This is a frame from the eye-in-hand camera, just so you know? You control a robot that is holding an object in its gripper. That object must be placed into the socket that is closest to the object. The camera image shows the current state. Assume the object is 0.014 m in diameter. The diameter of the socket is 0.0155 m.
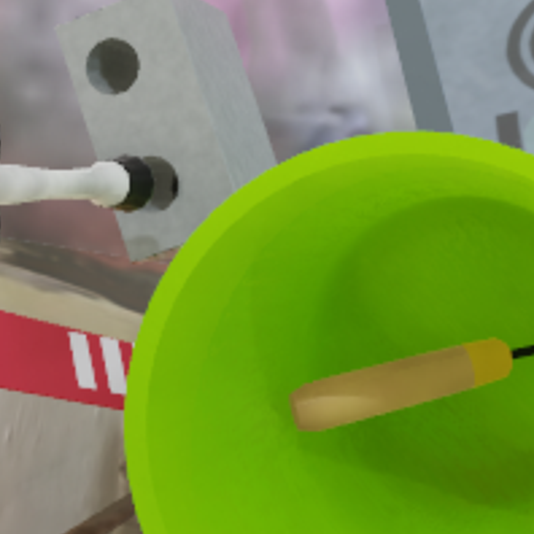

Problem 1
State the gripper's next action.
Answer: Move the object 4.5 mm away from the viewer. Then push it straight in.
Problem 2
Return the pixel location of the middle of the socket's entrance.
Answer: (151, 184)
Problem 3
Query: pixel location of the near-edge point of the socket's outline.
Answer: (178, 185)
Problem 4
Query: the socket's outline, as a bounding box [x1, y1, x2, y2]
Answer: [123, 155, 178, 213]
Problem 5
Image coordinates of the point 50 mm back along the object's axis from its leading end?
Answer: (34, 184)
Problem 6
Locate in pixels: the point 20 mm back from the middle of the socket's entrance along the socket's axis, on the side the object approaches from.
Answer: (121, 183)
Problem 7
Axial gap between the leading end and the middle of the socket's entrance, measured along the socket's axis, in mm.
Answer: 25.6 mm
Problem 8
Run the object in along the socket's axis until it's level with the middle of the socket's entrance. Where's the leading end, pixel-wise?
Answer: (166, 185)
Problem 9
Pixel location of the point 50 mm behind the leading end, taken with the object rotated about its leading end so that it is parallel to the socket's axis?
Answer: (30, 180)
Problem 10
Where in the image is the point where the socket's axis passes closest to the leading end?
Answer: (111, 183)
